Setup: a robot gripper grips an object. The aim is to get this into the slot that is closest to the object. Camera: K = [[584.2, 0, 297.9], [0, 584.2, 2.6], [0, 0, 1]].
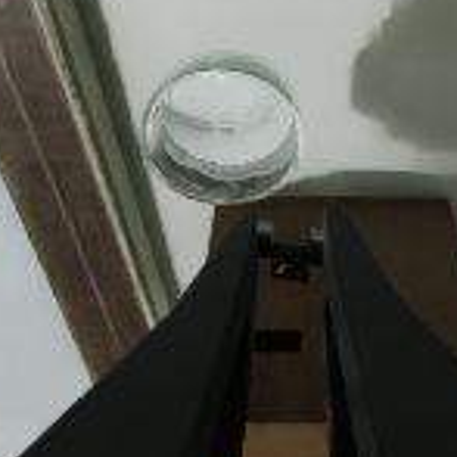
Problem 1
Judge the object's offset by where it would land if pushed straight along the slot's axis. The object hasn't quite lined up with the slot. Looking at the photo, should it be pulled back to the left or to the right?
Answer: It should be pulled back to the left.
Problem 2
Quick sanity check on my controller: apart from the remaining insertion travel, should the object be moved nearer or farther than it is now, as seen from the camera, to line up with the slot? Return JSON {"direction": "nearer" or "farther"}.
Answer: {"direction": "farther"}
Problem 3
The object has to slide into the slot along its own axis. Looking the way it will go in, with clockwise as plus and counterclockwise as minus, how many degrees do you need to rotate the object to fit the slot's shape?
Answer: -10°
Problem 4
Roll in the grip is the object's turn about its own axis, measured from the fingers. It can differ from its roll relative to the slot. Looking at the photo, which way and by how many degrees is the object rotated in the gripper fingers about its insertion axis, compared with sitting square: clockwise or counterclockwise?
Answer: clockwise, 9°
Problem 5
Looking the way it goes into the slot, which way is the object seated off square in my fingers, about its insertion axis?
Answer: Clockwise
